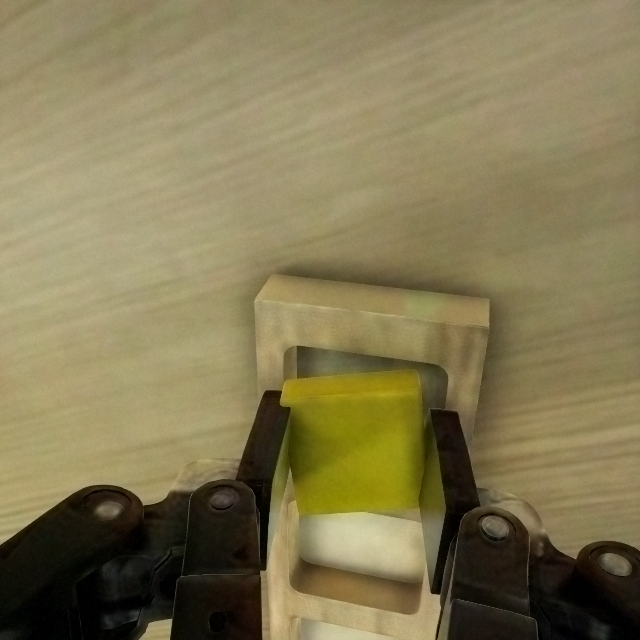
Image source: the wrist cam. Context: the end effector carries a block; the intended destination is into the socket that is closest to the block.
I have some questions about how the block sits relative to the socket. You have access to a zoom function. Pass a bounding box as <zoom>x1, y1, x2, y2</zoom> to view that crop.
<zoom>220, 300, 500, 580</zoom>
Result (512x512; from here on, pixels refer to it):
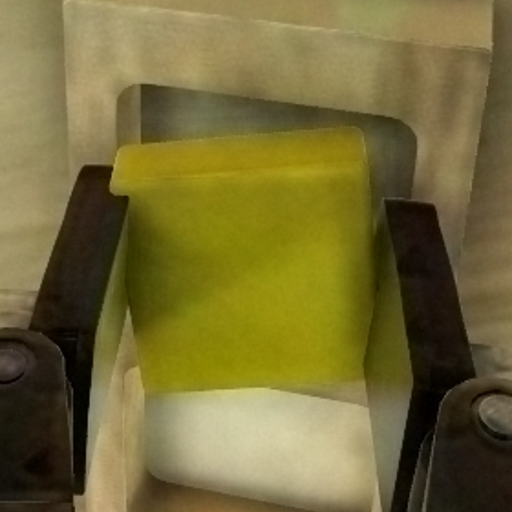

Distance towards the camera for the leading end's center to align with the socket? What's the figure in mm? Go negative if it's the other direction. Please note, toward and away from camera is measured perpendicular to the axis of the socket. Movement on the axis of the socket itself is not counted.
-0.4

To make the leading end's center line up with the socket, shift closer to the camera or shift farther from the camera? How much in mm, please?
Farther, 0.4 mm

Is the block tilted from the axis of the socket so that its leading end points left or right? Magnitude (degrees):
Left, 8°

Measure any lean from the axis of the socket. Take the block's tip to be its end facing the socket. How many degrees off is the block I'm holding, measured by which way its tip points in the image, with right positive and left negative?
-8°

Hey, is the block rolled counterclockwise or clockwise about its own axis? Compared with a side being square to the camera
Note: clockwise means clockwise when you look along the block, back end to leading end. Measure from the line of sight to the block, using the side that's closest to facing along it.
Counterclockwise

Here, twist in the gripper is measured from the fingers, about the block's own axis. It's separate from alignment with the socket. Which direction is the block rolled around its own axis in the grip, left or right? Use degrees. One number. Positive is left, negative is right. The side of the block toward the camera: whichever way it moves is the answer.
12

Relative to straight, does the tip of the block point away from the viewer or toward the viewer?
away

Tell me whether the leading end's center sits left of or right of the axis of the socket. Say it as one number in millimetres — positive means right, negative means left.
-0.3

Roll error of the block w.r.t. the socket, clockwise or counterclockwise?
Counterclockwise
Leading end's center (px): [251, 239]
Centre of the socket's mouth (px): [258, 221]
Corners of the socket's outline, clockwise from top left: [115, 80], [422, 121], [392, 352], [119, 305]
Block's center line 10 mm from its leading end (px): [250, 282]
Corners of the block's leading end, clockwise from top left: [116, 142], [361, 122], [378, 332], [150, 347]
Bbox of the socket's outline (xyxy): [115, 80, 422, 352]
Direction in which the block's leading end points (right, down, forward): [0.06, -0.38, 0.92]
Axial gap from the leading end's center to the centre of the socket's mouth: 4.7 mm
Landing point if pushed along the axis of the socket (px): [257, 218]
